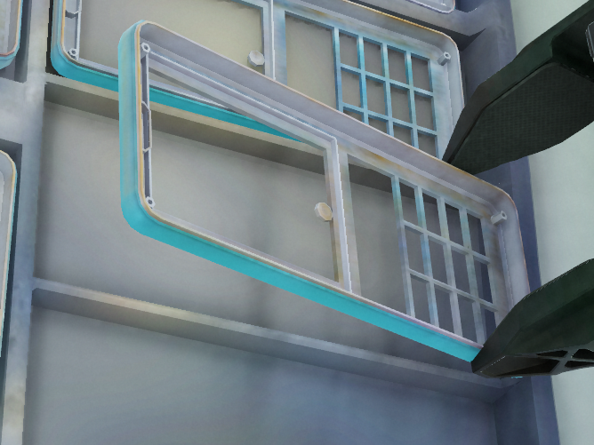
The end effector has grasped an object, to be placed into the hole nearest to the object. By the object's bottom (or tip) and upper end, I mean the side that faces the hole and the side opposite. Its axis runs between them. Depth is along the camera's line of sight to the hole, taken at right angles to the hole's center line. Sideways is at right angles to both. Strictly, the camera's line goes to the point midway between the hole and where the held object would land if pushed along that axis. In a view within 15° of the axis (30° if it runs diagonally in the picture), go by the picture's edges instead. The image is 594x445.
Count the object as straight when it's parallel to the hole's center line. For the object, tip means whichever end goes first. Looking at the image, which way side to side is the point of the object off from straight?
Left
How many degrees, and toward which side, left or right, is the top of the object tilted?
9.4 degrees, right
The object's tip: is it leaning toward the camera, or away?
toward
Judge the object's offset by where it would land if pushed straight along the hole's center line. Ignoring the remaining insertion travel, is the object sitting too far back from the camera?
No.
